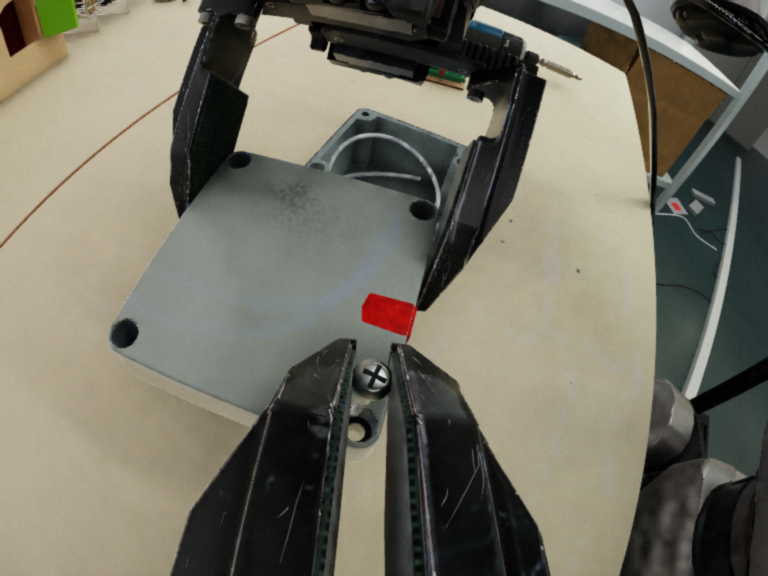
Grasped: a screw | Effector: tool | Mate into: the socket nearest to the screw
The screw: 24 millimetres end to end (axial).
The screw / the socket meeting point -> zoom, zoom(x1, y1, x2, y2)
zoom(280, 340, 410, 470)
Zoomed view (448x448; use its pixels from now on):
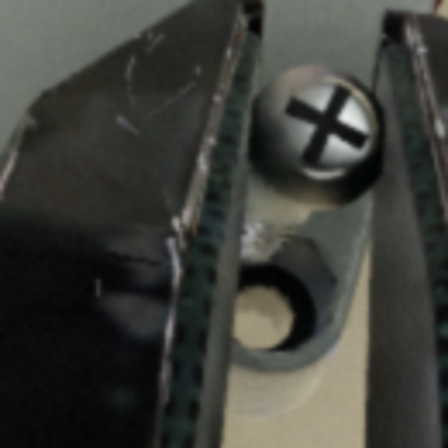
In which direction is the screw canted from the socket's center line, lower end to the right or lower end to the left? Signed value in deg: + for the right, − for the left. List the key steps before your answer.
Lower end at x=246, y=238
20 mm back along its center line: x=310, y=147
If it were straight, that would be at x=282, y=138
The difference has a component of 28.1 px to the right
At about 19.71 px/mm, that's 28.1 / 19.71 = 1.4 mm
Its top leans asin(1.4 / 20) = 4° that way, so its lower end points to the left
Answer: -4
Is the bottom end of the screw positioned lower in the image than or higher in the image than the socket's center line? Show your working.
Lower end at x=246, y=238, socket at x=270, y=290
Gap along the axis ≈ 1.6 mm
Pushed straight in, it lands at x=244, y=244
Its miss has a component of 44.7 px toward the top of the picture
Scale that way ≈ 14.82 px/mm
Offset = 44.7 / 14.82 = 3.0 mm
Answer: higher
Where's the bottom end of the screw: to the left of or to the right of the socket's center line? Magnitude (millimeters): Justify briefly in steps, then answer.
Lower end at x=246, y=238, socket at x=270, y=290
Gap along the axis ≈ 1.6 mm
Pushed straight in, it lands at x=244, y=244
Its miss has a component of 27.1 px to the left
Scale that way ≈ 15.45 px/mm
Offset = 27.1 / 15.45 = 1.8 mm
Answer: left, 1.8 mm
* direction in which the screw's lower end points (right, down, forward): [-0.23, 0.50, 0.83]
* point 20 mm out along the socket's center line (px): x=311, y=206
